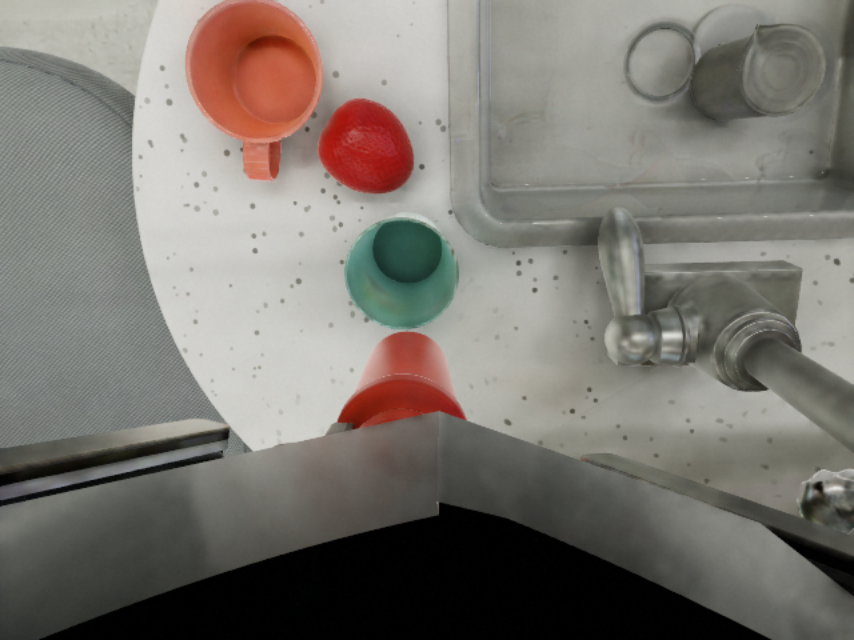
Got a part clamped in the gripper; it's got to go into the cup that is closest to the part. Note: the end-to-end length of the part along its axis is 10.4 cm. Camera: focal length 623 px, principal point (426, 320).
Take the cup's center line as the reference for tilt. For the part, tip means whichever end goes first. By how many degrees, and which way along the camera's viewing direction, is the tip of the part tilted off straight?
4° away from the camera
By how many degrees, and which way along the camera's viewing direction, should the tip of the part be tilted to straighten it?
4° toward the camera
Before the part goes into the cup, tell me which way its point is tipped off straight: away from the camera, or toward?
Away
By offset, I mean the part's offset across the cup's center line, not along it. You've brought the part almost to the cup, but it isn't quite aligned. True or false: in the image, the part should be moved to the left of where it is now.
True
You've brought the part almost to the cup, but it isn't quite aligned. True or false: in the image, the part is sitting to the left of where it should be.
False
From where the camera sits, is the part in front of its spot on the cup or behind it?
behind
